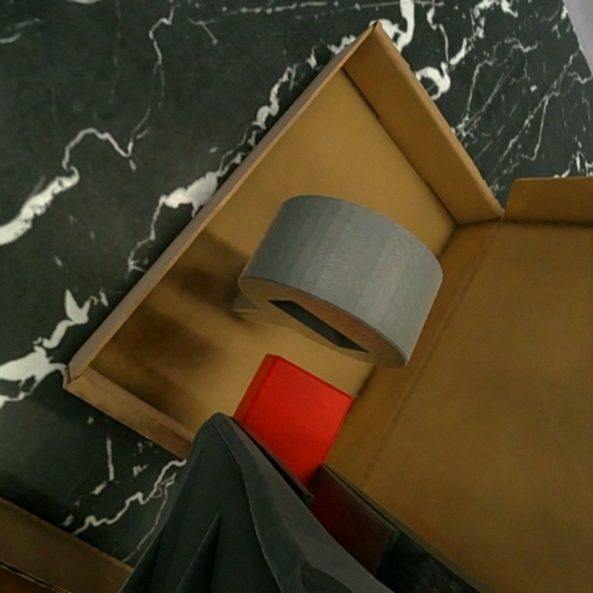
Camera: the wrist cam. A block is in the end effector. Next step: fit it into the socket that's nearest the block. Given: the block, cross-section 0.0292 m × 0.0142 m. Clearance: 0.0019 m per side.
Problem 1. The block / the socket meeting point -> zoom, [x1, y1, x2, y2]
[210, 240, 460, 490]
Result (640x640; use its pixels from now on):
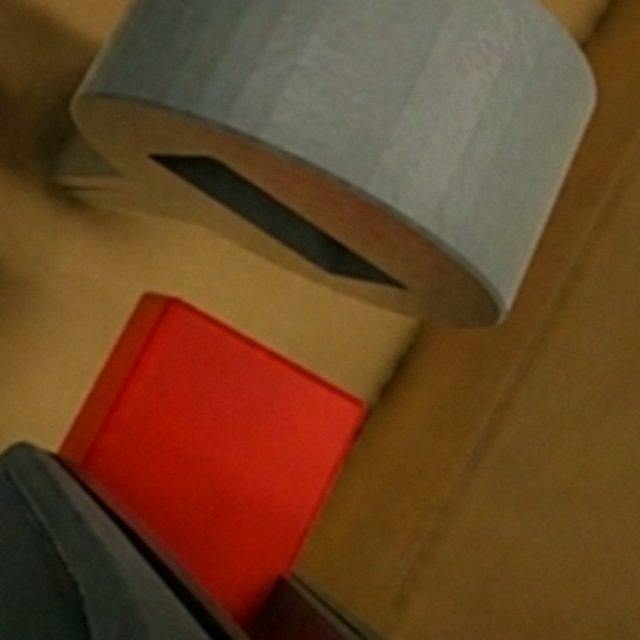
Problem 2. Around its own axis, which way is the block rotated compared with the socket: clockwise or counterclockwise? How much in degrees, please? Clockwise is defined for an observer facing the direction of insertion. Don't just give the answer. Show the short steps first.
Across its leading end, its midline runs from (157, 289) to (347, 396)
Matched to the socket, that would run from (166, 292) to (335, 391)
So it's rolled about 12° counterclockwise
Final answer: 12 degrees counterclockwise
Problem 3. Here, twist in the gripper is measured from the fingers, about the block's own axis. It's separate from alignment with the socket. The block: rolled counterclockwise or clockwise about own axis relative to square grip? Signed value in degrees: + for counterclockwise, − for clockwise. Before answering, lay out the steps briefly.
Across its leading end, its midline runs from (157, 289) to (347, 396)
Square in the fingers, that would run from (166, 292) to (335, 391)
So it's rolled about 12° counterclockwise
Final answer: 12
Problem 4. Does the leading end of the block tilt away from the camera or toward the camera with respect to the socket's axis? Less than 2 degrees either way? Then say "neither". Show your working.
If it were straight, the block would be seen about 85° from end-on
It's seen about 86° from end-on
Its tail end leans 86 - 85 = 1° away from the camera, so its leading end points toward the camera
Final answer: neither
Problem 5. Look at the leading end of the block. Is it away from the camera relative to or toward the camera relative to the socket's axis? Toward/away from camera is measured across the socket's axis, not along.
away
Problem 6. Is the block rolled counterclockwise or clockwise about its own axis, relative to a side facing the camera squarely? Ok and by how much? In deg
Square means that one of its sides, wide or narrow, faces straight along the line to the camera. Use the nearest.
21 degrees clockwise
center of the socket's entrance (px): (277, 222)
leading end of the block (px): (255, 344)
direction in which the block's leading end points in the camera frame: [0.46, -0.86, 0.23]
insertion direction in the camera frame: [0.45, -0.86, 0.25]
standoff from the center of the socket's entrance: 14.1 mm
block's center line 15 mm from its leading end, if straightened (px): (201, 455)
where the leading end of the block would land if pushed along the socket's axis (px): (302, 245)
